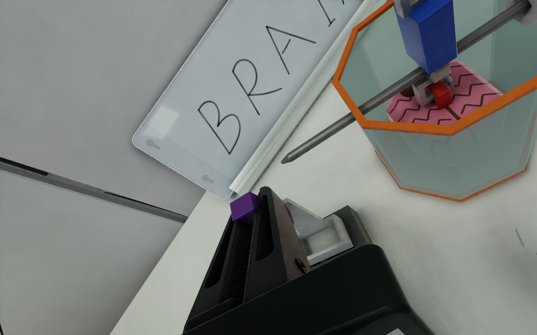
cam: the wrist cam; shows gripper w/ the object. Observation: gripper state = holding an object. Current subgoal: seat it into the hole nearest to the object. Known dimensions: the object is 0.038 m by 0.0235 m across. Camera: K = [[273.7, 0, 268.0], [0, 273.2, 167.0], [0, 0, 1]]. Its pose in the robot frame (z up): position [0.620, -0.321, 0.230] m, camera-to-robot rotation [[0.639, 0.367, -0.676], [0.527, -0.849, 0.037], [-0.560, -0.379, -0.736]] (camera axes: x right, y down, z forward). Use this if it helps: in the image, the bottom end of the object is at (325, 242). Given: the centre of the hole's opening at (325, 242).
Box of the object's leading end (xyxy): [300, 218, 354, 266]
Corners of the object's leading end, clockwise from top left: (300, 238), (341, 218), (354, 246), (310, 266)
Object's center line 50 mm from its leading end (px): (295, 229)
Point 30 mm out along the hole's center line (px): (307, 235)
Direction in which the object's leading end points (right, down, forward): [0.55, 0.37, 0.75]
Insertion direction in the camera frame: [0.56, 0.38, 0.74]
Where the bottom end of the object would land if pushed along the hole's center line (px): (327, 243)
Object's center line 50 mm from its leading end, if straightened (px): (294, 228)
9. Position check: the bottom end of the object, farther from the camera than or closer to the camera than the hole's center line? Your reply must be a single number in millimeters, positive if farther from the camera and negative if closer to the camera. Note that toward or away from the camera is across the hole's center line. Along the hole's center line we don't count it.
-1.9
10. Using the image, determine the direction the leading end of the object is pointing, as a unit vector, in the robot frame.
[-0.01, 0.00, -1.00]
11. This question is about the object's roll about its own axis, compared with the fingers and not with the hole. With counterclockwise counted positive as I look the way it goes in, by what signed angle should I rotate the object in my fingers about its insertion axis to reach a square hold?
2°
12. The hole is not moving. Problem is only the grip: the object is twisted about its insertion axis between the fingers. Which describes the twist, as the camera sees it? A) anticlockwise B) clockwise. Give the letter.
B
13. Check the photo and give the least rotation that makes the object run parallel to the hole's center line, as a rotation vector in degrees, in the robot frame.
[0, -1, 0]
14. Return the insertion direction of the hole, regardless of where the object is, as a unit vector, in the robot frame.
[0.00, 0.00, -1.00]
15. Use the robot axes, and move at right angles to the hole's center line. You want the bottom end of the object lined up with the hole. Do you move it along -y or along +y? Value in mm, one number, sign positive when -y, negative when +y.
0.7
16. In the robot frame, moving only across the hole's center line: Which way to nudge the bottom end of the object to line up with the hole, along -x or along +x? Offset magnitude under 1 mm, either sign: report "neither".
-x
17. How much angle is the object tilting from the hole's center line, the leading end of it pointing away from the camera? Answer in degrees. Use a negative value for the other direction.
1
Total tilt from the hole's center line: 1 degree
